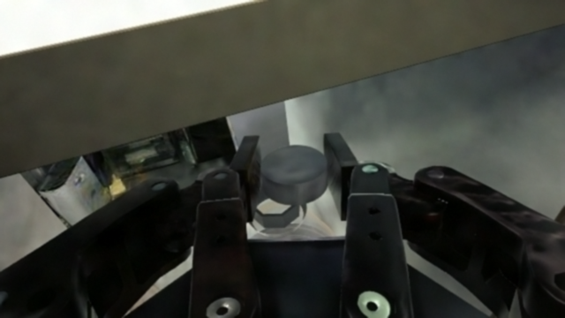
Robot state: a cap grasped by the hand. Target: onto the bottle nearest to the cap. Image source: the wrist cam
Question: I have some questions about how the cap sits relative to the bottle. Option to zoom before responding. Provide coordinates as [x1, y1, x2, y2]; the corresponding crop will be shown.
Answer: [230, 130, 370, 270]
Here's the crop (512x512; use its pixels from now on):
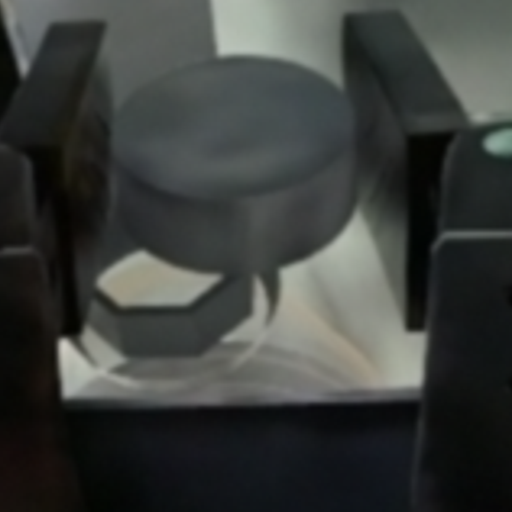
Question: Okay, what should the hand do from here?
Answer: Swing the cap's tail end 2 degrees left and 6 degrees toward the camera, pivoting on its lower end. Move the cap 9.9 mm left and 2.5 mm toward the camera. Then slide it straight on.
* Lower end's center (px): [237, 196]
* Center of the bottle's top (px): [159, 245]
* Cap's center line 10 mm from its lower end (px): [232, 127]
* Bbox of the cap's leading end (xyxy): [120, 126, 357, 277]
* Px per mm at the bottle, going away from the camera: 6.3
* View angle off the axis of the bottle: 43 degrees
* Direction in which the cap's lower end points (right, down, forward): [0.09, 0.82, 0.57]
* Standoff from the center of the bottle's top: 3.5 mm
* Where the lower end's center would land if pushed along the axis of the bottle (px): [240, 217]
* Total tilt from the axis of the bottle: 7 degrees
